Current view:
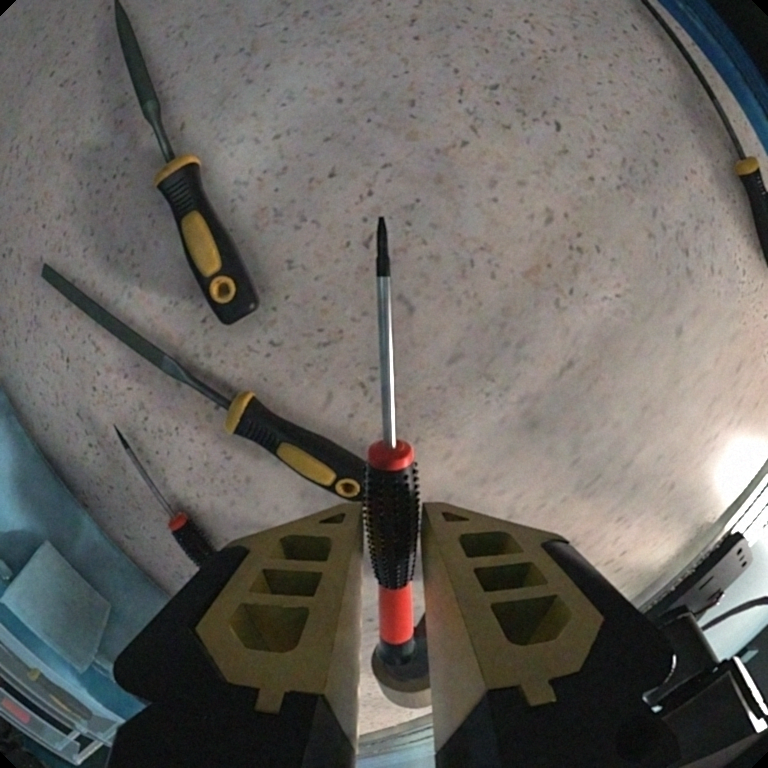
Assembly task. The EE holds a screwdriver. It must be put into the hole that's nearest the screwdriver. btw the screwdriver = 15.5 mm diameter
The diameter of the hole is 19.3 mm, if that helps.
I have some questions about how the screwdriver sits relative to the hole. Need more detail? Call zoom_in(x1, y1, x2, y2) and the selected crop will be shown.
zoom_in(320, 570, 460, 710)
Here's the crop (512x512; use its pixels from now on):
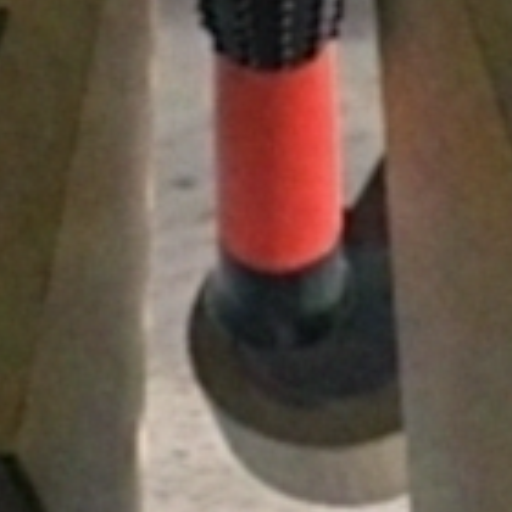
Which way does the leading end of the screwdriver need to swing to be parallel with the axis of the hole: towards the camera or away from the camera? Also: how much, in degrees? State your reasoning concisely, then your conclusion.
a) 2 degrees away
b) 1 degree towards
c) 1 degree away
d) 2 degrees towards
Leading end at (280, 298)
30 mm back along its center line: (275, 151)
If it were straight, that would be at (235, 153)
The difference has a component of 6.8 px towards the camera
At about 8.48 px/mm, that's 6.8 / 8.48 = 0.8 mm
Its rear end leans asin(0.8 / 30) = 2° that way, so its leading end points away from the camera
Answer: d
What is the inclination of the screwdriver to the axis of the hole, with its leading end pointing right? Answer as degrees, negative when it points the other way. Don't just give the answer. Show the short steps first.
Leading end at (280, 298)
30 mm back along its center line: (275, 151)
If it were straight, that would be at (235, 153)
The difference has a component of 39.5 px right
At about 11.03 px/mm, that's 39.5 / 11.03 = 3.6 mm
Its rear end leans asin(3.6 / 30) = 7° that way, so its leading end points left
Answer: -7
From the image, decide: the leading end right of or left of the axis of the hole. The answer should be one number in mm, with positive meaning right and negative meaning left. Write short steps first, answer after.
Leading end at (280, 298), hole at (334, 322)
Gap along the axis ≈ 0.8 mm
Pushed straight in, it lands at (281, 301)
Its miss has a component of 45.3 px left
Scale that way ≈ 9.5 px/mm
Offset = 45.3 / 9.5 = 4.8 mm
Answer: -4.8
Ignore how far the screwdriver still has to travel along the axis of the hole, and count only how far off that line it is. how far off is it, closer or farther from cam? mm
farther, 4.3 mm
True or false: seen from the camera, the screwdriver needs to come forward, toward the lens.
True
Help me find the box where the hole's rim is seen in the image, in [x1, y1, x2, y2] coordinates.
[243, 248, 427, 399]
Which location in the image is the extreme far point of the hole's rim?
(313, 252)
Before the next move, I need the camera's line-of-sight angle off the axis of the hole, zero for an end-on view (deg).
28
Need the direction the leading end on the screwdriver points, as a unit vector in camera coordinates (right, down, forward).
[0.04, 0.94, 0.34]
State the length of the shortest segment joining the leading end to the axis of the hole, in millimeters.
6.4
